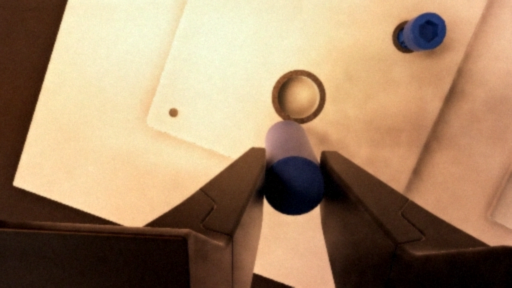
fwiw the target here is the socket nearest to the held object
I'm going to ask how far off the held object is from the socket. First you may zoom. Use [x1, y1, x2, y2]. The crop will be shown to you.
[190, 70, 360, 240]
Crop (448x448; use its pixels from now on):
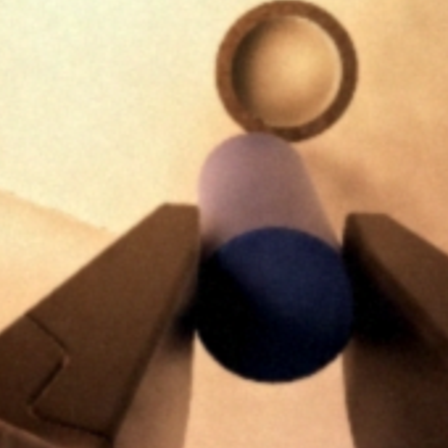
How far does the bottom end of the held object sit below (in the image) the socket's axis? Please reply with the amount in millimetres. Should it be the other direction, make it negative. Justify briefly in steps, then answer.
Leading end at (253, 186), socket at (286, 72)
Gap along the axis ≈ 15.3 mm
Pushed straight in, it lands at (247, 174)
Its miss has a component of 102.1 px down in the image
Scale that way ≈ 6.46 px/mm
Offset = 102.1 / 6.46 = 15.8 mm
Final answer: 15.8
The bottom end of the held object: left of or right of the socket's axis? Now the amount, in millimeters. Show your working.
Leading end at (253, 186), socket at (286, 72)
Gap along the axis ≈ 15.3 mm
Pushed straight in, it lands at (247, 174)
Its miss has a component of 38.0 px left
Scale that way ≈ 6.46 px/mm
Offset = 38.0 / 6.46 = 5.9 mm
Final answer: 5.9 mm left
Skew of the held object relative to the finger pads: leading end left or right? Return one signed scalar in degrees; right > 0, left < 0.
0
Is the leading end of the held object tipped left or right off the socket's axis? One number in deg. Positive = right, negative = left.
1
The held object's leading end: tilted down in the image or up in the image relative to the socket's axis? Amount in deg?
6° up
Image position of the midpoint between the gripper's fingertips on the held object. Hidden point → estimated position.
(257, 254)
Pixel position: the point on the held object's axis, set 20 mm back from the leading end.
(261, 225)
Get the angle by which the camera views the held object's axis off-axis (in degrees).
14
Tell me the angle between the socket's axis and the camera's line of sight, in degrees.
6
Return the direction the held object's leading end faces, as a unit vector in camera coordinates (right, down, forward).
[0.03, -0.24, 0.97]
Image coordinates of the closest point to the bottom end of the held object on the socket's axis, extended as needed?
(297, 74)
